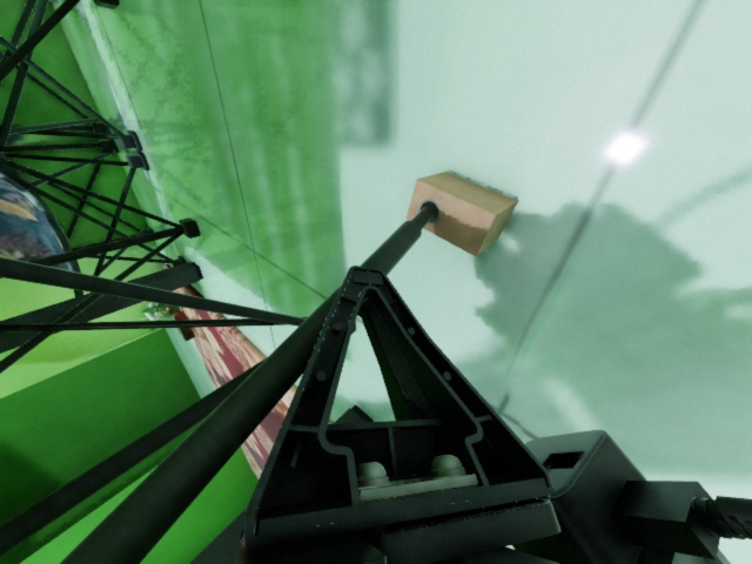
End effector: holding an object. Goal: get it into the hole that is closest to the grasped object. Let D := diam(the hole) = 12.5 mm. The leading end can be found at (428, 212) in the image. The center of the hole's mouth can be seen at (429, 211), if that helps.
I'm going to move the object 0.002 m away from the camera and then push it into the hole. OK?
No. Swing the object's rear end 13° up in the image and 2° away from the camera, pivoting on its leading end. Then make that move, and slide it straight in.
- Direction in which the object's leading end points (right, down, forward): [0.52, -0.58, 0.63]
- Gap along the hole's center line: 0.003 m
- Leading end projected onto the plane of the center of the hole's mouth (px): (431, 210)
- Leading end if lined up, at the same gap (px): (426, 213)
